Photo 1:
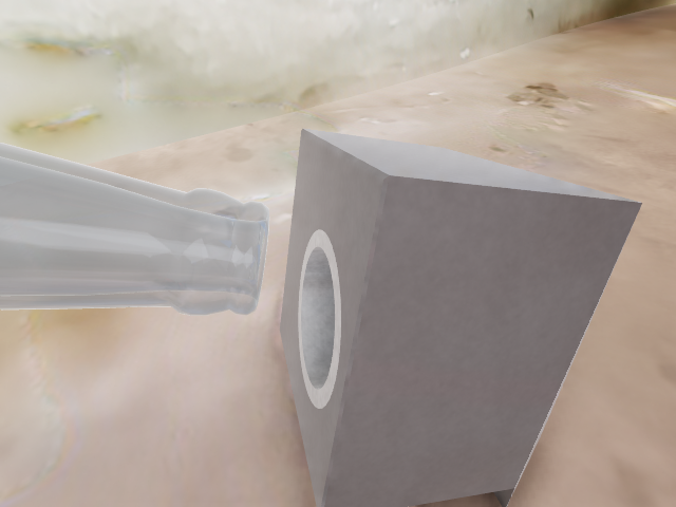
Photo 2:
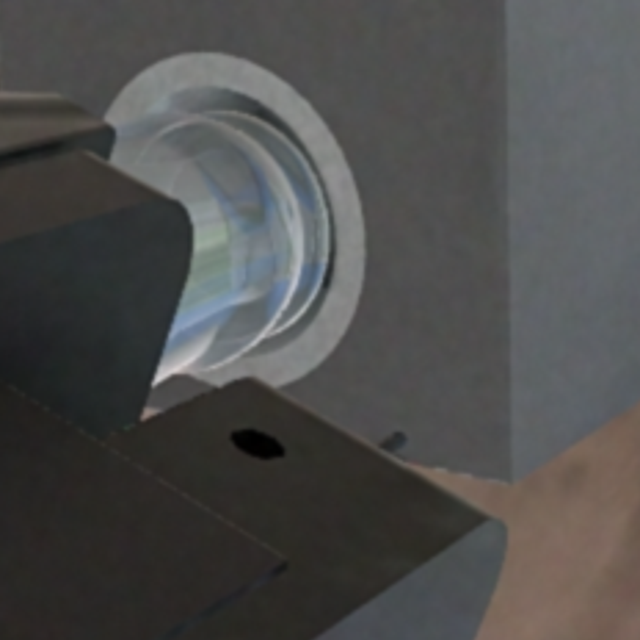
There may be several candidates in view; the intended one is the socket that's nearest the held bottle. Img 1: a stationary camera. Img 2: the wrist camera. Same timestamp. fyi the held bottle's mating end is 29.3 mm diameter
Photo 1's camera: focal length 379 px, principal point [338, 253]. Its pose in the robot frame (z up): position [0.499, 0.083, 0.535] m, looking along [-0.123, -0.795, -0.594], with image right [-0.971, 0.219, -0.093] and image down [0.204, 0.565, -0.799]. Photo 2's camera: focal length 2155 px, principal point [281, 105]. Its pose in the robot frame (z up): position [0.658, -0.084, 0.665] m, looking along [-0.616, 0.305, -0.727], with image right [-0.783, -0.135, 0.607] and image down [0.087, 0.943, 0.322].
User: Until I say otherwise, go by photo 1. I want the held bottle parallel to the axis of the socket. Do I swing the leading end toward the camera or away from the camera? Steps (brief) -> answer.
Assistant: Leading end at [262, 259]
30 mm back along its center line: [126, 242]
If it were straight, that would be at [123, 254]
The difference has a component of 1.3 px away from the camera
At about 1.18 px/mm, that's 1.3 / 1.18 = 1.1 mm
Its rear end leans asin(1.1 / 30) = 2° that way, so its leading end points toward the camera
Answer: Away
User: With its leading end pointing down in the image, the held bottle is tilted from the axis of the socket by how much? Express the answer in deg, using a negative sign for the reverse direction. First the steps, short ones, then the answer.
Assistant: Leading end at [262, 259]
30 mm back along its center line: [126, 242]
If it were straight, that would be at [123, 254]
The difference has a component of 12.7 px up in the image
At about 4.53 px/mm, that's 12.7 / 4.53 = 2.8 mm
Its rear end leans asin(2.8 / 30) = 5° that way, so its leading end points down in the image
Answer: +5
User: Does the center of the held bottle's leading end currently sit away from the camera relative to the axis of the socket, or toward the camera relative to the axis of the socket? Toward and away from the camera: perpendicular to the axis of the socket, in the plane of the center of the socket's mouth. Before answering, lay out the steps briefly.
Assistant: Photo 1: leading end at [262, 259], socket at [315, 315]
Photo 2: leading end at [238, 223], socket at [220, 223]
Let g be the gap along the axis, d the offset away from photo 1's camera, and s the offset downward in photo 1
s ≈ -13.7 mm
In photo 1 it looks 12.6 mm out along the axis: 0.97 g + 0.24 d + 0.02 s = 12.6
In photo 2 it looks 0.8 mm across the axis (down is positive): -1.0 d + 0.08 s = 0.8
Solving: g = 13.7 mm, d = -1.9 mm
Answer: Toward
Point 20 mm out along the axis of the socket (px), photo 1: [233, 316]
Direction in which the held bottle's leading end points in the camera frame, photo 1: [0.96, 0.13, 0.25]
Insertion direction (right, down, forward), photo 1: [0.96, 0.04, 0.29]
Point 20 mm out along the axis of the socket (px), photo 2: [120, 260]
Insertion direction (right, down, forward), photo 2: [0.57, -0.18, 0.80]
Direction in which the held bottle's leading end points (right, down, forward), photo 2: [0.52, -0.11, 0.85]
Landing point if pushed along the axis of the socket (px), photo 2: [304, 198]
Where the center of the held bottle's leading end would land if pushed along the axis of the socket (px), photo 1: [317, 261]
